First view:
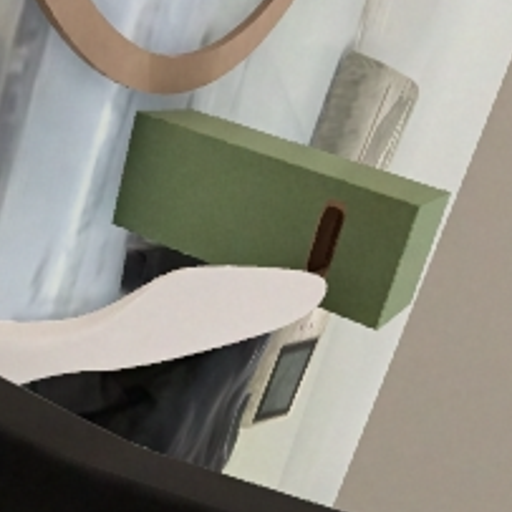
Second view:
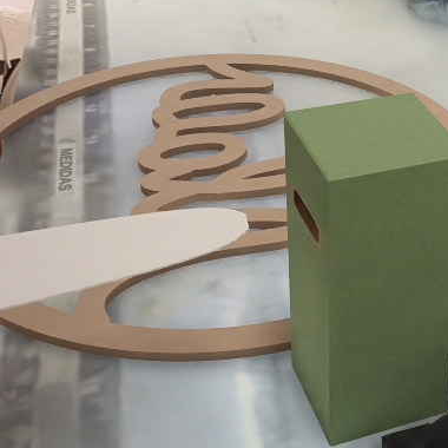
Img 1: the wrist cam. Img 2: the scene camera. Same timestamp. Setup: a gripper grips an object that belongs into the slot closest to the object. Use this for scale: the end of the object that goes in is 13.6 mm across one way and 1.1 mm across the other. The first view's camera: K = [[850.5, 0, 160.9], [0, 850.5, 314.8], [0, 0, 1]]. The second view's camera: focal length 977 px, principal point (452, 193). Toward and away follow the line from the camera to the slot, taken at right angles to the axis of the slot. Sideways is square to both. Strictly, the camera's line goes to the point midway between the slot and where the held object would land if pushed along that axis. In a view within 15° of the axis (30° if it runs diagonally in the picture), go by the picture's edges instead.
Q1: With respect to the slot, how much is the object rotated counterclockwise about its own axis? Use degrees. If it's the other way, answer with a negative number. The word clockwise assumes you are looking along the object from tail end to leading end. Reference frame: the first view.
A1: -13

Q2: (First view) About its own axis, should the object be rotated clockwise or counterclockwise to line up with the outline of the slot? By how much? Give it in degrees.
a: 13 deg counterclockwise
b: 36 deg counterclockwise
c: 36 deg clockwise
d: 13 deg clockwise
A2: a

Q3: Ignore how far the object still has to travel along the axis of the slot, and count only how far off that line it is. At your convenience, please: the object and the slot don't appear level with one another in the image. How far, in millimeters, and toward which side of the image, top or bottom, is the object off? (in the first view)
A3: Toward the bottom, 11 mm

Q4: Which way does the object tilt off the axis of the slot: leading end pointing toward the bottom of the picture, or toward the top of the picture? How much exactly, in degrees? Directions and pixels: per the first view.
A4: Down, 9 deg

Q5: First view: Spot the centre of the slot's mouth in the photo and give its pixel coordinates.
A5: (324, 242)

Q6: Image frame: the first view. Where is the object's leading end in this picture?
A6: (320, 297)

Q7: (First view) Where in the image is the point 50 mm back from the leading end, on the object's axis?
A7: (206, 312)

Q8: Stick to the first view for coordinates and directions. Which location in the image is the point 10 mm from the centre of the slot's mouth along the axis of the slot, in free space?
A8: (309, 249)

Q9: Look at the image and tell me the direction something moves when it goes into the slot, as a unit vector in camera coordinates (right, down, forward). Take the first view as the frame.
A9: [0.50, -0.21, 0.84]

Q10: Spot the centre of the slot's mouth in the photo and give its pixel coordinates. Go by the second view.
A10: (306, 215)

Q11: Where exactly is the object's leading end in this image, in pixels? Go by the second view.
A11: (247, 221)

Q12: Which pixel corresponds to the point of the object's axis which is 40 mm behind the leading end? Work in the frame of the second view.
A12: (44, 263)

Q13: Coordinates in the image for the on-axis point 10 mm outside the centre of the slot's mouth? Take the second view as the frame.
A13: (262, 224)

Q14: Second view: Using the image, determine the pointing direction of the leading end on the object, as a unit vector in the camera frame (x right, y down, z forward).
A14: [0.95, -0.20, 0.25]

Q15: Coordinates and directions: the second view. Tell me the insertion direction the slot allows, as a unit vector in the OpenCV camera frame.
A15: [0.90, -0.18, 0.39]

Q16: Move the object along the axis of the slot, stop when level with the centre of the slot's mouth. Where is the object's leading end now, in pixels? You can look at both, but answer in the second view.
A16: (317, 207)

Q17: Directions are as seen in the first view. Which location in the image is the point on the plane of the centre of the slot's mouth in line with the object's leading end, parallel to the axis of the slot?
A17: (342, 284)

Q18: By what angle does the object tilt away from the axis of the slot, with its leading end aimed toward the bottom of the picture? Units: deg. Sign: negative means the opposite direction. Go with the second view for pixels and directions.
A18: -1
